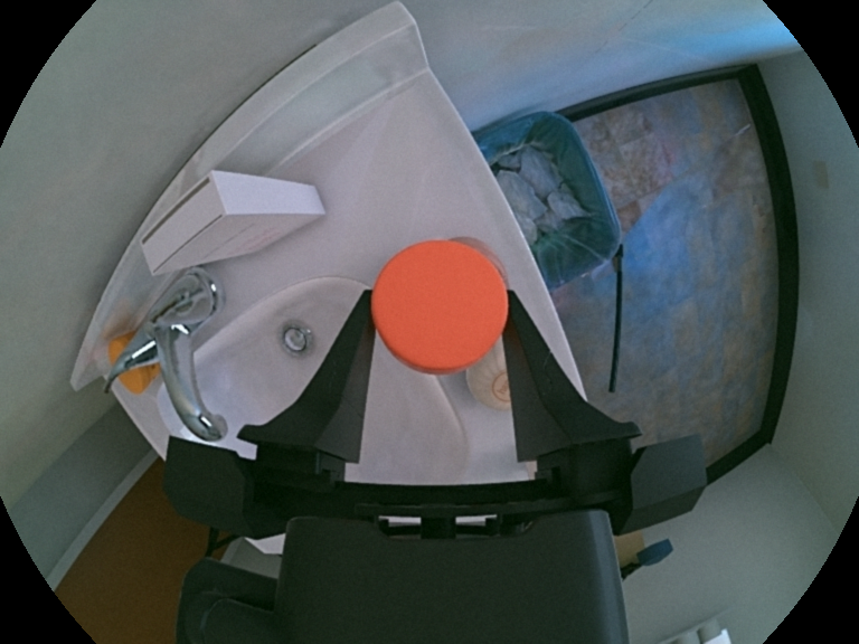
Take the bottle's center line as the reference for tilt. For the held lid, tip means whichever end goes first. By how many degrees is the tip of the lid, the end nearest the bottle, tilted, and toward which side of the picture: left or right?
3.1° to the left
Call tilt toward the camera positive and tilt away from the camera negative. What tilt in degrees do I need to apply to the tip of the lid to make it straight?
+37.8°
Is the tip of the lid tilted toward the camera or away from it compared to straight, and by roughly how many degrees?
Away from the camera, 37.8°
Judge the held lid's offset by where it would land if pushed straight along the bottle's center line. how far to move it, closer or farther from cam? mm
farther, 1.2 mm
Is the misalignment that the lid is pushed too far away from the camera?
No
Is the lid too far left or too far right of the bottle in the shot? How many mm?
Left, 12.4 mm
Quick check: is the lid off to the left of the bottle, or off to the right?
It's off to the left.
